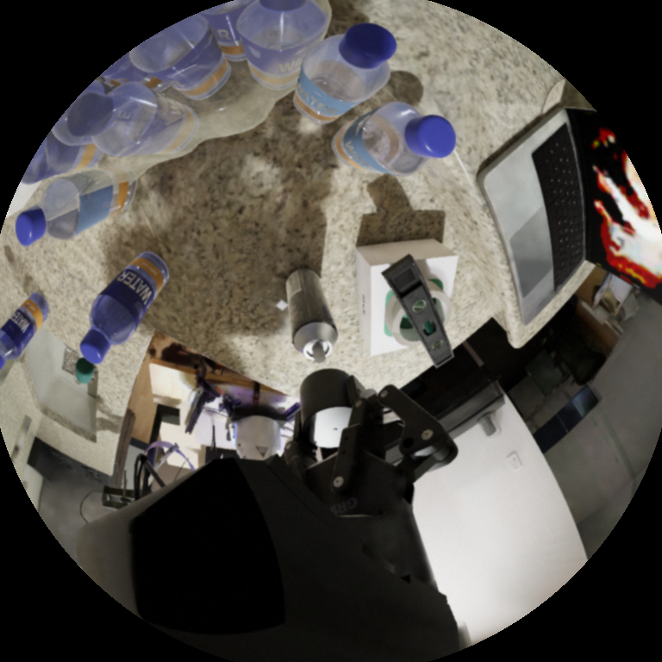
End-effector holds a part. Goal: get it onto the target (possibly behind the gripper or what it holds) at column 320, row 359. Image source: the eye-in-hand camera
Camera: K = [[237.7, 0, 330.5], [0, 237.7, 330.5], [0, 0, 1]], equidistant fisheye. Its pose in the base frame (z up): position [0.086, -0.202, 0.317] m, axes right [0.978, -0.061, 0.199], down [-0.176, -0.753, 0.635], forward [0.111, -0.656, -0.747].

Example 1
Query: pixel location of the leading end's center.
(327, 390)
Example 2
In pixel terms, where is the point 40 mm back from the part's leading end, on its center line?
(333, 422)
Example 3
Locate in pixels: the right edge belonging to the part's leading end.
(354, 384)
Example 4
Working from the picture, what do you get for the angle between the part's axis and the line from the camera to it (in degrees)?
41°
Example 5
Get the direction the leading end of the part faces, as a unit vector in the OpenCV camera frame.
[-0.14, -0.44, 0.89]
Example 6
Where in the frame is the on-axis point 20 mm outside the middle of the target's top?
(323, 375)
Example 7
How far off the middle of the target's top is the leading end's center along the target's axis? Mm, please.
33.6 mm
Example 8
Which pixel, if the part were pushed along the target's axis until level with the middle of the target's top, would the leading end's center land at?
(321, 364)
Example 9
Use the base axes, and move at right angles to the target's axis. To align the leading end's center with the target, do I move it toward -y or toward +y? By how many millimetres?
+y, 6.8 mm
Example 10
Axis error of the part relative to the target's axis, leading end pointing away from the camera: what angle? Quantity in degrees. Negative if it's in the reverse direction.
14
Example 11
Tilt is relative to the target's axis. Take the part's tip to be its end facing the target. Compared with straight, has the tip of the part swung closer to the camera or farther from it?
farther
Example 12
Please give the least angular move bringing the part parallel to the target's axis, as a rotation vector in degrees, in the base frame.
[14, 2, 0]
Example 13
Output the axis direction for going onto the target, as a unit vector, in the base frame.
[0.00, 0.00, -1.00]
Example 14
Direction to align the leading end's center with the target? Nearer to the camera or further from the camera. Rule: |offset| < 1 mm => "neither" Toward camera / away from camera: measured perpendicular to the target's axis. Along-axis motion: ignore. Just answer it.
nearer
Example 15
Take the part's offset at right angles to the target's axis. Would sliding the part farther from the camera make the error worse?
Yes
